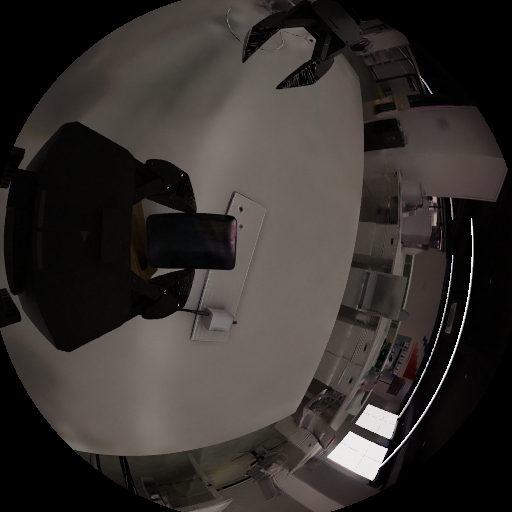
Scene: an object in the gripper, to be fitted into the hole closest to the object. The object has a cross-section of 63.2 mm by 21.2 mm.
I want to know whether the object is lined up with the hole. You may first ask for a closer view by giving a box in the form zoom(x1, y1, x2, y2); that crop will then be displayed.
zoom(70, 130, 250, 310)
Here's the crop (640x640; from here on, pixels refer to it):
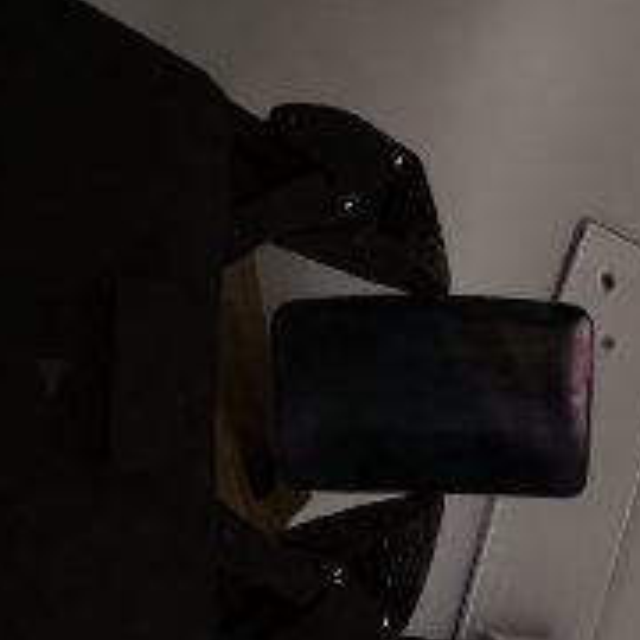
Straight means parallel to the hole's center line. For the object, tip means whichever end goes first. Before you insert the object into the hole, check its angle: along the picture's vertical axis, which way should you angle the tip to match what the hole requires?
Down
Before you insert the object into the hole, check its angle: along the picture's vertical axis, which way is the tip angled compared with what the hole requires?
Up
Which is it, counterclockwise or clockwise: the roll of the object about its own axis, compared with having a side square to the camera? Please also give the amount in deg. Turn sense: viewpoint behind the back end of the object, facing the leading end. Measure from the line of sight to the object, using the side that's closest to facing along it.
counterclockwise, 10°
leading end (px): (276, 392)
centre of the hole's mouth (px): (242, 399)
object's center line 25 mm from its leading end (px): (345, 393)
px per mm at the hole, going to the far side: 1.3
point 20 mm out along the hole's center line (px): (293, 385)
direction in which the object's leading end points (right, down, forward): [-0.99, -0.03, -0.17]
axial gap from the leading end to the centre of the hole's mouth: 13.3 mm
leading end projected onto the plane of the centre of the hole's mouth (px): (242, 401)
